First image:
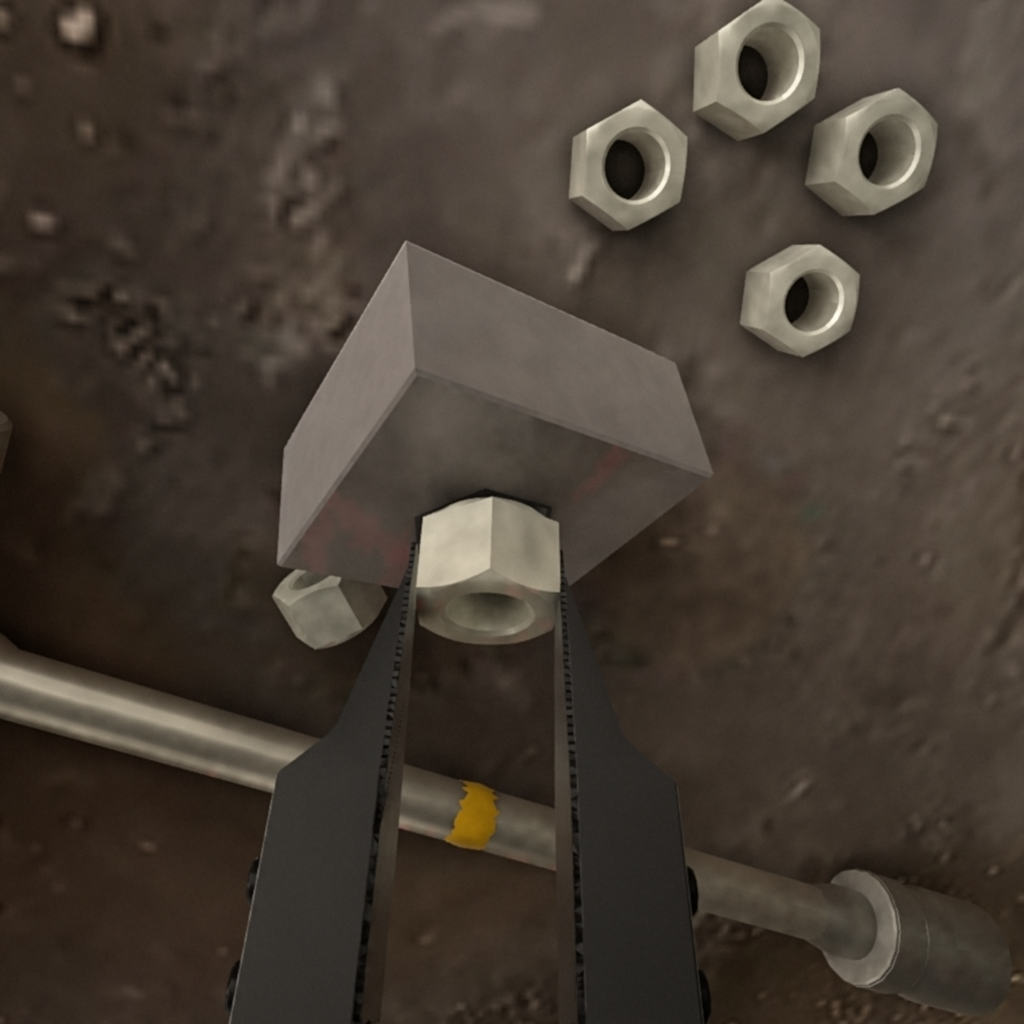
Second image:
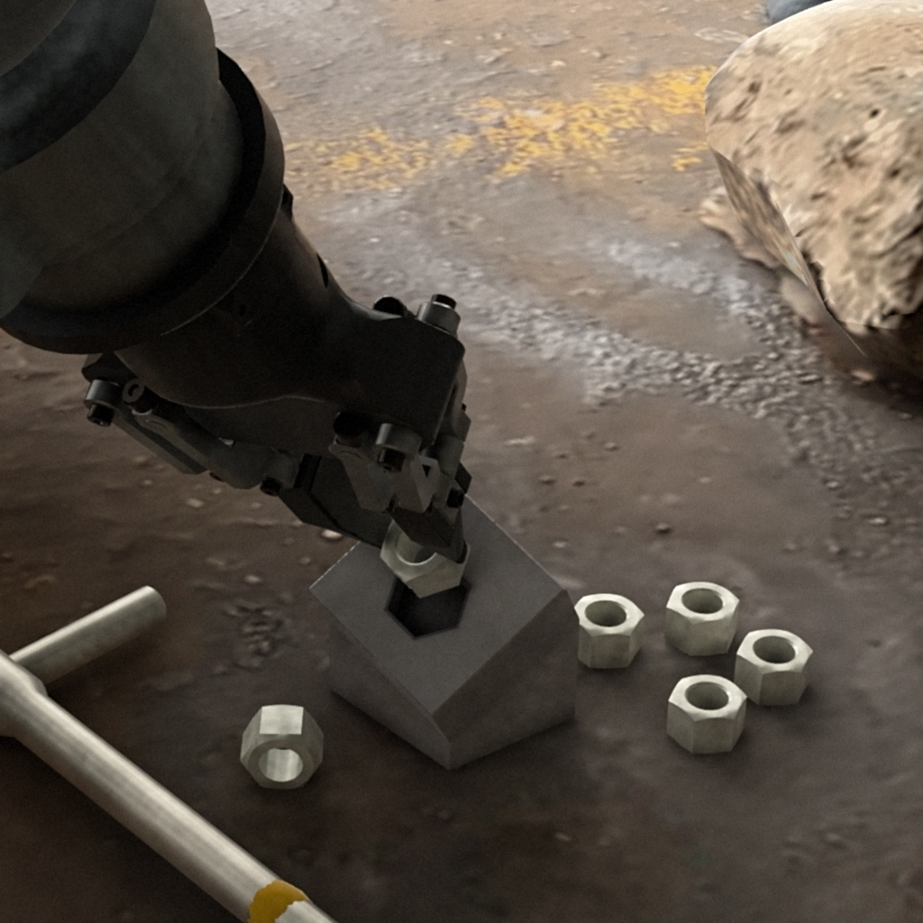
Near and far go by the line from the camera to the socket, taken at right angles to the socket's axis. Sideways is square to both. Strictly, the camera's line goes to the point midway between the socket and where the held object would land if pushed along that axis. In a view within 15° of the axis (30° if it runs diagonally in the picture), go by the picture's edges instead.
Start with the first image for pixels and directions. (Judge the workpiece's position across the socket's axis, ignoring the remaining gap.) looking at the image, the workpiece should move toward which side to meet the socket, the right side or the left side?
the left side
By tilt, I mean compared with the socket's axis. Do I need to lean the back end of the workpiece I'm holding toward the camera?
No.
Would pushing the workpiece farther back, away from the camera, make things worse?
No
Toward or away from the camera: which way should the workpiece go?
Away from the camera
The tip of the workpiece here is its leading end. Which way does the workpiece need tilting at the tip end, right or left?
Left
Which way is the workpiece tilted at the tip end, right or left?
Right
